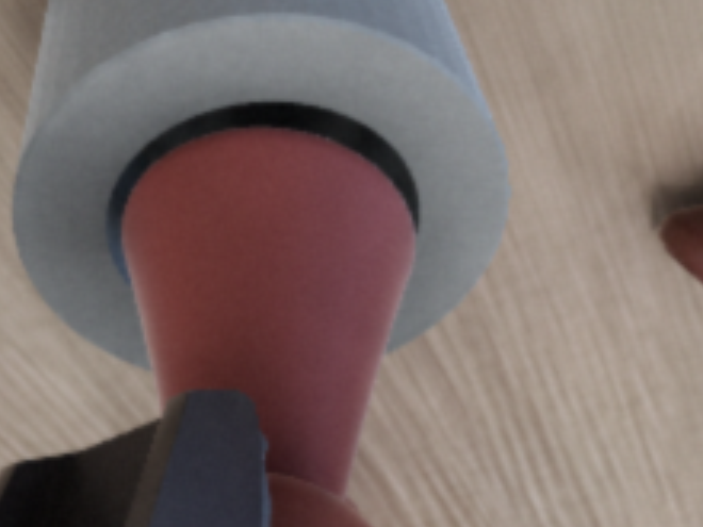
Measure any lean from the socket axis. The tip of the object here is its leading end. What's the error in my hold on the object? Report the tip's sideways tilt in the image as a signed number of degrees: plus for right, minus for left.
8°
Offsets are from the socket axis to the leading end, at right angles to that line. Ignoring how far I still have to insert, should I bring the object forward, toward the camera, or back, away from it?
I should bring it back.
